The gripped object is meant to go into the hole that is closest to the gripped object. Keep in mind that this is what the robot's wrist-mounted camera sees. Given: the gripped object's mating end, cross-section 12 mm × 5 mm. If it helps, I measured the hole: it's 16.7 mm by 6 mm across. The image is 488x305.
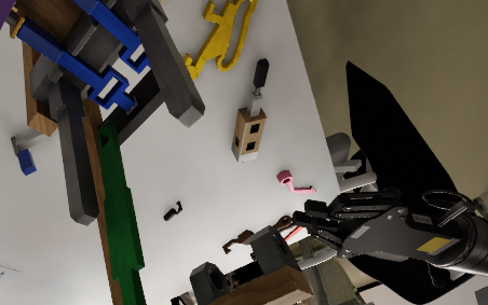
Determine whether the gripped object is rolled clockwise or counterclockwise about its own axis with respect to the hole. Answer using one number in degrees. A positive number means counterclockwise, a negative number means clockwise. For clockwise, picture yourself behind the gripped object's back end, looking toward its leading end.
0

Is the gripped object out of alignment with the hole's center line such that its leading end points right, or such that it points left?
right

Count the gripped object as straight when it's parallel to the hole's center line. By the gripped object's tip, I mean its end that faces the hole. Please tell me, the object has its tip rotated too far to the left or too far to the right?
Too far to the right.

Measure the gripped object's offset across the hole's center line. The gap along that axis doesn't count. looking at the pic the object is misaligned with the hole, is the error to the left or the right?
to the left

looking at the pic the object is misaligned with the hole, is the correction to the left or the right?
to the right

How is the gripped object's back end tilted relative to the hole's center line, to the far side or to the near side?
near side

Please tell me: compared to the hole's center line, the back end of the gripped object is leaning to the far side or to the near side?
near side

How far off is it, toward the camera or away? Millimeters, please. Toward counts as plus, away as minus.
-5 mm

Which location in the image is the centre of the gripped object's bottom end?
(105, 124)

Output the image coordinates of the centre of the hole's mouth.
(108, 91)

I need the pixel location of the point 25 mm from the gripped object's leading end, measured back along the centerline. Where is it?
(109, 152)

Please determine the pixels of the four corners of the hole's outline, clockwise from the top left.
(113, 76), (122, 83), (104, 104), (95, 98)

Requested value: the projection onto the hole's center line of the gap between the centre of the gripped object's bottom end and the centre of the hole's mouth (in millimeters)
22

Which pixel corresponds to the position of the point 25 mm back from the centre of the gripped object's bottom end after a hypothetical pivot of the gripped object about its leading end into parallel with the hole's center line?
(112, 153)

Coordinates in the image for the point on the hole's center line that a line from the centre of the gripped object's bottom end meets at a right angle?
(115, 114)

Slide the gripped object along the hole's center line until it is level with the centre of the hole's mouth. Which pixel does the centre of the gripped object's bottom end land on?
(99, 100)
